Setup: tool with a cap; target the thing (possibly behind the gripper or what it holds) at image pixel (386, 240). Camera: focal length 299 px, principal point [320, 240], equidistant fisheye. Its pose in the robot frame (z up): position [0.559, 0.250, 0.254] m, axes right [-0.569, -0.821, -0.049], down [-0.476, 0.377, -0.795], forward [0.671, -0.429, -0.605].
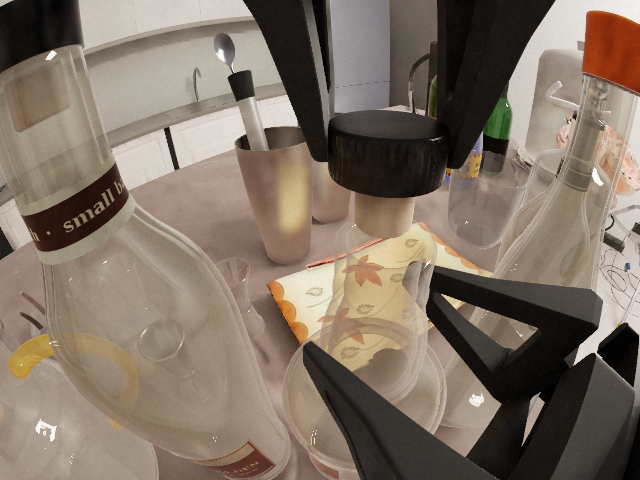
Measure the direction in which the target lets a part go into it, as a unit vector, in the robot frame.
[0.00, 0.00, -1.00]
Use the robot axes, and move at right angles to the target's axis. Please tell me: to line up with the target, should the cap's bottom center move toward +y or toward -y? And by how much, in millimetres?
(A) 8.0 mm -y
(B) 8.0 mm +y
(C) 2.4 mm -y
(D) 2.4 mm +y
C
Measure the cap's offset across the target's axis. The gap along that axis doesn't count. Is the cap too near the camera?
Yes
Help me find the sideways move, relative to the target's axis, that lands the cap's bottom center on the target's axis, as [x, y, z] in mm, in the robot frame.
[0.3, -2.4, 0.0]
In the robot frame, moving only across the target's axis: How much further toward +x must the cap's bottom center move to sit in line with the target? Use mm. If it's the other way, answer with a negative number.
0.3
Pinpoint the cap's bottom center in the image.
[382, 223]
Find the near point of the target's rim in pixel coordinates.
[383, 267]
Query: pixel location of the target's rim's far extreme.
[388, 218]
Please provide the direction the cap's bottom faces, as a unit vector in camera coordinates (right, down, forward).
[0.05, 0.80, 0.60]
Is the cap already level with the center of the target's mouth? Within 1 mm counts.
no
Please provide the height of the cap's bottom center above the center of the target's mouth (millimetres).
6.9 mm
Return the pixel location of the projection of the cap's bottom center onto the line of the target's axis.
[388, 219]
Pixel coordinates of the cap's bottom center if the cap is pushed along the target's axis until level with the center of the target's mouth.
[381, 243]
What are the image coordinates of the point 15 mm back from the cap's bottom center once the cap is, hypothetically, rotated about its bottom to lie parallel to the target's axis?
[386, 171]
